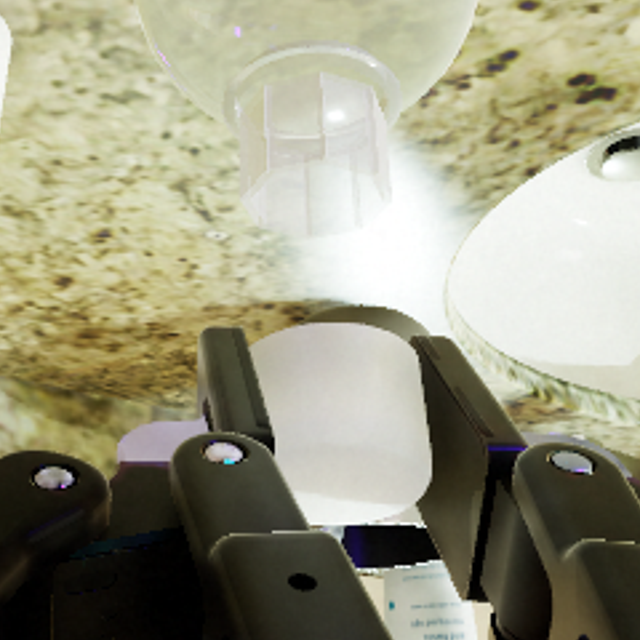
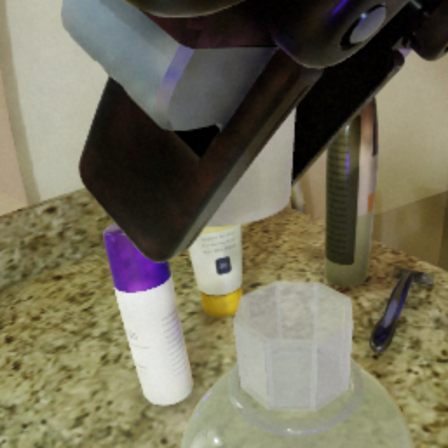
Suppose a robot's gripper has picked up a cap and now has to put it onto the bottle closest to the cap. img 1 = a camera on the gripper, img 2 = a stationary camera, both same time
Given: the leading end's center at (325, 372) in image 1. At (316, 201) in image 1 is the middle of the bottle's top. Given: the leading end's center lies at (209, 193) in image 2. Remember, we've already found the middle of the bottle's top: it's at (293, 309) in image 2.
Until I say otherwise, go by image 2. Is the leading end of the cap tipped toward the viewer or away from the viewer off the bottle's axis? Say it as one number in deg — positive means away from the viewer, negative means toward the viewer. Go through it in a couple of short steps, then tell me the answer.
If it were straight, the cap would be seen about 73° from end-on
It's seen about 69° from end-on
Its back end leans 73 - 69 = 4° toward the viewer, so its leading end points away from the viewer
Answer: +4
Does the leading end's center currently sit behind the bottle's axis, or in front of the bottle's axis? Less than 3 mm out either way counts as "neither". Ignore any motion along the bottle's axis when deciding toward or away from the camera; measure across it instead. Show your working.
Image 2: leading end at (209, 193), bottle at (293, 309)
Image 1: leading end at (325, 372), bottle at (316, 201)
Let g be the gap along the axis, d the offset away from image 2's camera, and s the offset to the right in image 2
s ≈ -13.4 mm
In image 2 it looks 20.4 mm out along the axis: 0.84 g + 0.54 d + 0.05 s = 20.4
In image 1 it looks -0.2 mm across the axis (right is positive): -0.91 d - 0.41 s = -0.2
Solving: g = 21.1 mm, d = 6.3 mm
Answer: behind
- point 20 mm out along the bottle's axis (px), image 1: (323, 322)
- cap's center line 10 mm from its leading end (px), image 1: (330, 431)
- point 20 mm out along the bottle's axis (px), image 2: (290, 204)
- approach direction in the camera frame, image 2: [0.05, 0.83, 0.56]
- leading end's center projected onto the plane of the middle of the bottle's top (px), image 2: (221, 298)
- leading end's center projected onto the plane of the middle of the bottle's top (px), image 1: (318, 249)
